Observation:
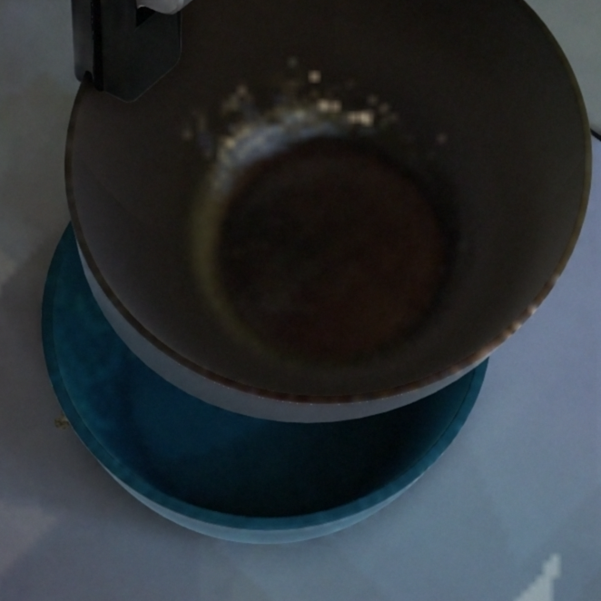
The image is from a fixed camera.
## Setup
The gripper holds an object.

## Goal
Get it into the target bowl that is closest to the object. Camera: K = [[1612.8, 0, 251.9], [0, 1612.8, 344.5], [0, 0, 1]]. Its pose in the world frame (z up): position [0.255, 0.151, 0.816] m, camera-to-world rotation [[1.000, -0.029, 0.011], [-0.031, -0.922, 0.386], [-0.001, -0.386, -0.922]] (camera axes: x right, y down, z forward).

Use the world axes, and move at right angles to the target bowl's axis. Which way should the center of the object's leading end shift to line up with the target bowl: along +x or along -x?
-x
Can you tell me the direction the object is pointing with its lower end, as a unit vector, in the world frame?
[0.06, 0.07, -1.00]
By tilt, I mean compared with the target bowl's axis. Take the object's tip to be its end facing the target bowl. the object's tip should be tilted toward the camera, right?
yes
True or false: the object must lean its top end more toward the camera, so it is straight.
False
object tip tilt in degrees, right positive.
3
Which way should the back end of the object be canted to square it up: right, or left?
It should be canted right.
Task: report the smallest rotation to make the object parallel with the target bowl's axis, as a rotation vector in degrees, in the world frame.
[-4, 3, 0]
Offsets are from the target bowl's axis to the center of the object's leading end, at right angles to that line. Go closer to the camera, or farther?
Closer.
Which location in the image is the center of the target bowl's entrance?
(266, 311)
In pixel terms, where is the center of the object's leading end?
(329, 253)
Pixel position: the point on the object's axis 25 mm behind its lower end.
(328, 214)
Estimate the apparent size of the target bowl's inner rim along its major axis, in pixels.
426 px
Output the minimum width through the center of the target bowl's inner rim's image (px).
388 px
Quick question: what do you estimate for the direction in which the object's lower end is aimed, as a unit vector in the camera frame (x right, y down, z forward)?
[0.06, 0.32, 0.95]
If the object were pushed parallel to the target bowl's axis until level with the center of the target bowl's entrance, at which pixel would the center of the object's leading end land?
(326, 278)
